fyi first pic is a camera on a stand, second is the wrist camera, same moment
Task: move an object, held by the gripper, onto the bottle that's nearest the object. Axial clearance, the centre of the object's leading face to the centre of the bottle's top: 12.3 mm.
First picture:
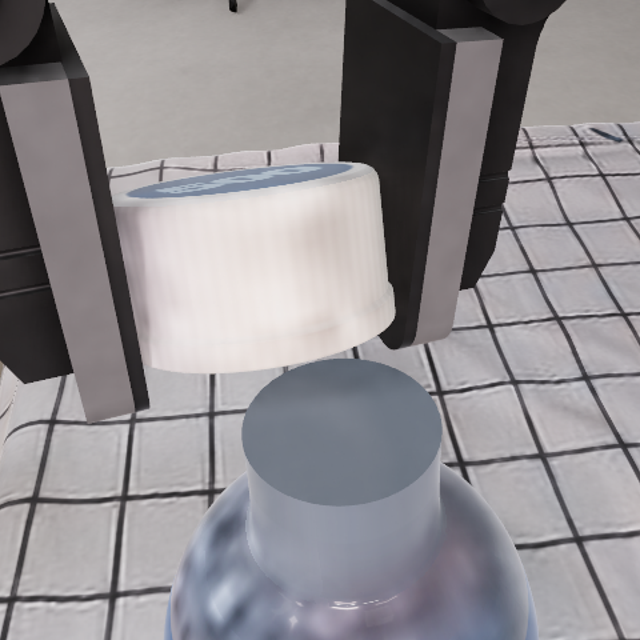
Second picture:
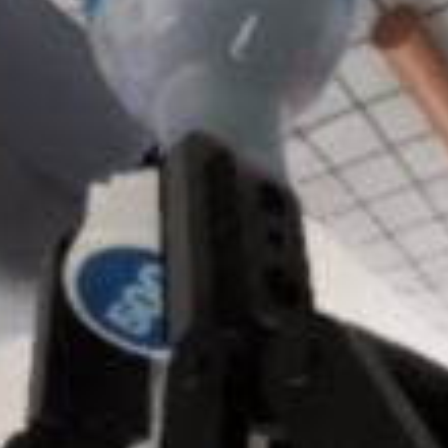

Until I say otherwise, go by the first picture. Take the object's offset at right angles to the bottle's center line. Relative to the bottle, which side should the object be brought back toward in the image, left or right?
Right
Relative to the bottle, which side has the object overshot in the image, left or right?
Left
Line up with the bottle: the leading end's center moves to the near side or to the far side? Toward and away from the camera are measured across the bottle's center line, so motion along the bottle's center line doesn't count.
near side
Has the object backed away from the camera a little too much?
Yes
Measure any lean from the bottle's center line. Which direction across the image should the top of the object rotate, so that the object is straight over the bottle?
Right
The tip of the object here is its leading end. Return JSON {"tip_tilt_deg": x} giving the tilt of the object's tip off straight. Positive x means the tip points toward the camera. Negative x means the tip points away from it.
{"tip_tilt_deg": 23}
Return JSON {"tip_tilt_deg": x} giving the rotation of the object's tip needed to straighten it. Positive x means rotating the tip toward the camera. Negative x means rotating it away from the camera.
{"tip_tilt_deg": -23}
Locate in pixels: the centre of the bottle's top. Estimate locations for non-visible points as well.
[341, 425]
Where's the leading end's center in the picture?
[263, 326]
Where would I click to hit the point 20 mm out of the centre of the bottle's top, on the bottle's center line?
[335, 297]
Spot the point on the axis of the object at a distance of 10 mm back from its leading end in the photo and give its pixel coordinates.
[250, 242]
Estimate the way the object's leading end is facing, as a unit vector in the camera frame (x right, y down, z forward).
[0.11, 0.93, 0.35]
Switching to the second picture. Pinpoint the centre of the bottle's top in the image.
[223, 183]
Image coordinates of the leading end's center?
[171, 237]
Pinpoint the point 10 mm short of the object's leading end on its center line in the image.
[156, 273]
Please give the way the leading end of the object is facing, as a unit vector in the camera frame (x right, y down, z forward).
[0.24, -0.65, 0.72]
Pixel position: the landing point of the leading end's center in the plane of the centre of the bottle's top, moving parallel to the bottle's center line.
[172, 182]
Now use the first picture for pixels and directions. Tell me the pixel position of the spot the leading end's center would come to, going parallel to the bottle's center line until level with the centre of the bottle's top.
[273, 400]
